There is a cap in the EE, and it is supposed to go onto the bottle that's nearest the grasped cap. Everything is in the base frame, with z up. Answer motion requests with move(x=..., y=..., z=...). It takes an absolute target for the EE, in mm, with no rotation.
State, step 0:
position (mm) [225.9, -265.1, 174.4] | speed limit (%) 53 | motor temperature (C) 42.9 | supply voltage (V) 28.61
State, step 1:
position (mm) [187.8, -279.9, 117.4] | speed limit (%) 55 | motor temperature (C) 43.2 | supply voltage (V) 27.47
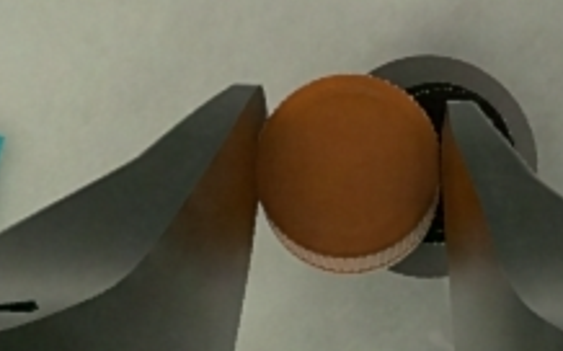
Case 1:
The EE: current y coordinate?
-279.9 mm
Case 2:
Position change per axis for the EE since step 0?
[-38.1, -14.8, -57.0]
